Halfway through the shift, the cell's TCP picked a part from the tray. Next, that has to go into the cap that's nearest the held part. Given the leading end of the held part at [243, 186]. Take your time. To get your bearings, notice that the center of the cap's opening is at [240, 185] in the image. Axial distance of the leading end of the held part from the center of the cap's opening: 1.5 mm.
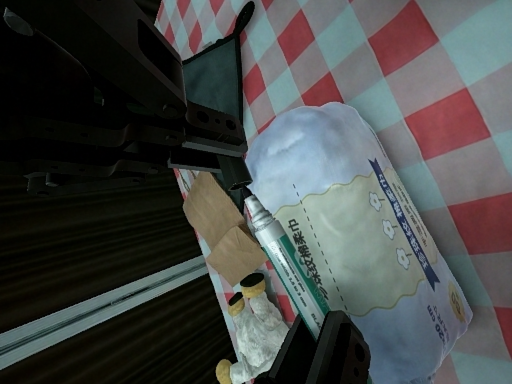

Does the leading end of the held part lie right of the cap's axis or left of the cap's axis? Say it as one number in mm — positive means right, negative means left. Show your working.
Leading end at [243, 186], cap at [240, 185]
Gap along the axis ≈ 1.5 mm
Pushed straight in, it lands at [242, 183]
Its miss has a component of 2.4 px right
Scale that way ≈ 1.68 px/mm
Offset = 2.4 / 1.68 = 1.4 mm
Answer: +1.4

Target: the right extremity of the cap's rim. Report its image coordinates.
[250, 182]

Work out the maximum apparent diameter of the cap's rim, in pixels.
21

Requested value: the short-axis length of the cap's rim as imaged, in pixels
5

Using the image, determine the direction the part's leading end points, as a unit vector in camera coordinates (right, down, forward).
[-0.50, -0.85, 0.14]
